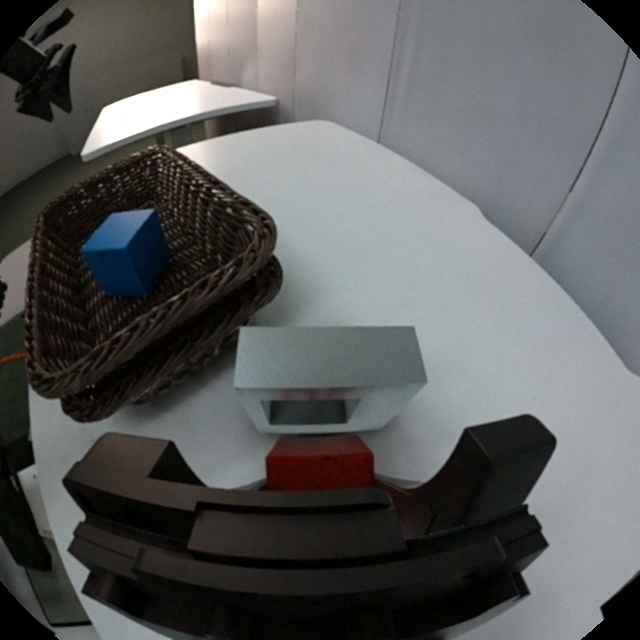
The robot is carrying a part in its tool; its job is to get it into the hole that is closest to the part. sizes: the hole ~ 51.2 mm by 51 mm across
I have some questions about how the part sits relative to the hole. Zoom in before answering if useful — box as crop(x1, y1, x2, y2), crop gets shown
crop(210, 340, 420, 550)
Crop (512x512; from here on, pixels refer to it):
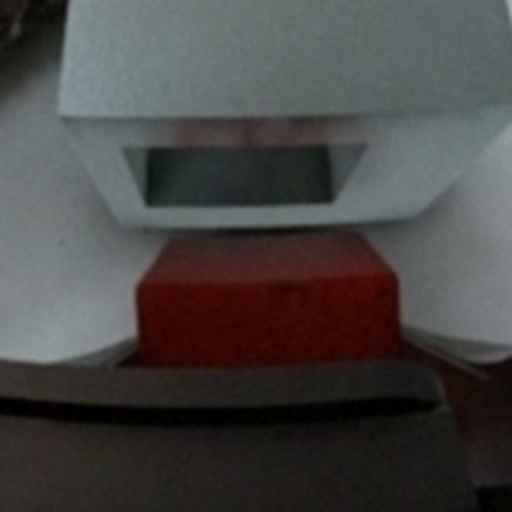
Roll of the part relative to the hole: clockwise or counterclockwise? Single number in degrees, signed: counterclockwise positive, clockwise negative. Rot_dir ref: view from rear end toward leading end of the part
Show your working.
Across its leading end, its midline runs from [152, 258] to [378, 248]
Matched to the hole, that would run from [151, 259] to [376, 247]
So it's rolled about 4° counterclockwise
Final answer: 4
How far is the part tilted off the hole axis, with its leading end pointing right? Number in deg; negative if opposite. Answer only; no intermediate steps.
0
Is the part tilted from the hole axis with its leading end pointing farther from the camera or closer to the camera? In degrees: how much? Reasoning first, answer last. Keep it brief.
If it were straight, the part would be seen about 80° from end-on
It's seen about 102° from end-on
Its rear end leans 102 - 80 = 22° farther from the camera, so its leading end points closer to the camera
Final answer: closer, 22 degrees
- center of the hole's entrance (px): [242, 181]
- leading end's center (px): [265, 255]
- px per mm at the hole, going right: 4.3
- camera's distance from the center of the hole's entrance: 16.6 cm
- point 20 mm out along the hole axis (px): [245, 264]
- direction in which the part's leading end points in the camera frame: [-0.04, -0.97, 0.23]
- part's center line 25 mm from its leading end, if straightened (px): [270, 366]
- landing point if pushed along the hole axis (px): [261, 174]
